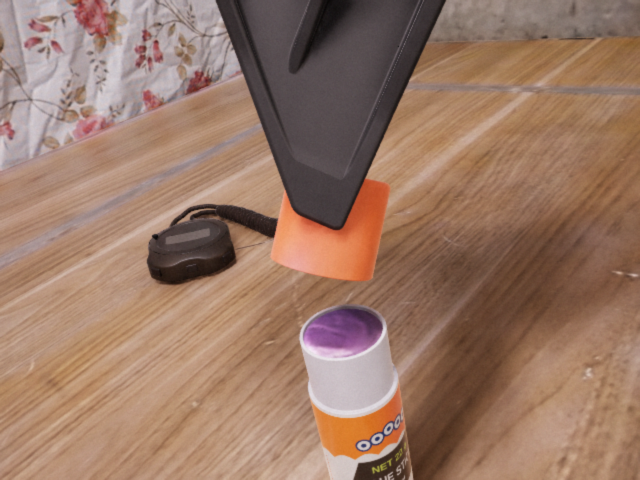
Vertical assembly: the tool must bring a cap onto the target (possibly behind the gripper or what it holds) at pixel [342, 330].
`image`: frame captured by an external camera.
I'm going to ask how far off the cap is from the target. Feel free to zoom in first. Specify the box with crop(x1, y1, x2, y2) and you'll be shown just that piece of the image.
crop(180, 230, 390, 440)
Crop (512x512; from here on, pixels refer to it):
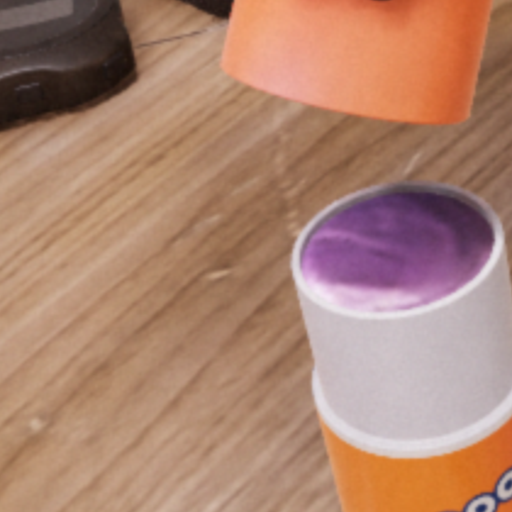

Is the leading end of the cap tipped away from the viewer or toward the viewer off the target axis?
Toward

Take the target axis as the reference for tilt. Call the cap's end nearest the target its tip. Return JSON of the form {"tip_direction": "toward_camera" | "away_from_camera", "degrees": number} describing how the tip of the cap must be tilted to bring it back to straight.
{"tip_direction": "away_from_camera", "degrees": 21}

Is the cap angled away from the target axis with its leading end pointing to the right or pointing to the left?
Left

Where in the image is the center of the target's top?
(396, 243)

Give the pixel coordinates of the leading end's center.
(344, 89)

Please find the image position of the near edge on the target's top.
(411, 314)

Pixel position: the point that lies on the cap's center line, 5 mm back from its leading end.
(354, 44)

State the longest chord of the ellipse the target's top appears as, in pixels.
215

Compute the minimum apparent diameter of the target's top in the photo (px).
134

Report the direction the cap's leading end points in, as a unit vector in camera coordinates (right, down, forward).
[-0.20, 0.97, 0.12]

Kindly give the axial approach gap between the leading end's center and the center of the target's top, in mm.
21.5

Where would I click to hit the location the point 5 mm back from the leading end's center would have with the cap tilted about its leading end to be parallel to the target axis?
(336, 50)

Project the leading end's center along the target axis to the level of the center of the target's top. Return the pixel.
(377, 247)
